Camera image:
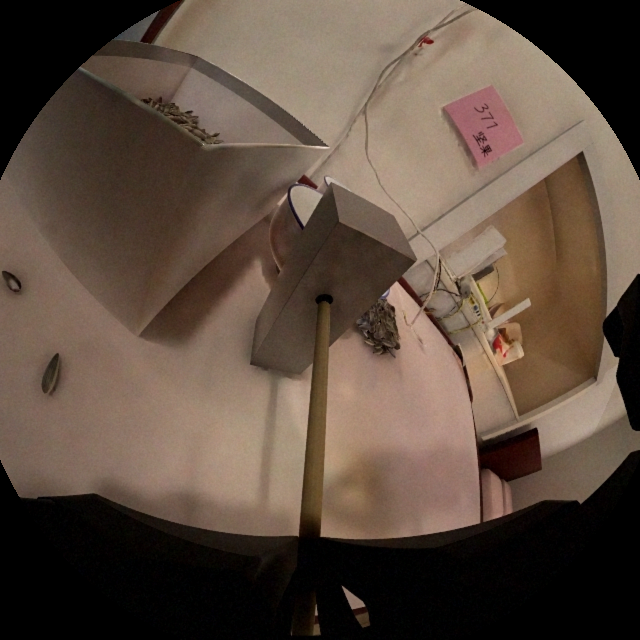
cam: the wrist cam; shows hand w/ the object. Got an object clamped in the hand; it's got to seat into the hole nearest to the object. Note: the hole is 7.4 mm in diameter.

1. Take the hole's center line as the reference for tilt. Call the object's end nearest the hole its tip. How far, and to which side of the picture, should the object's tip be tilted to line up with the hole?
5.3° to the left
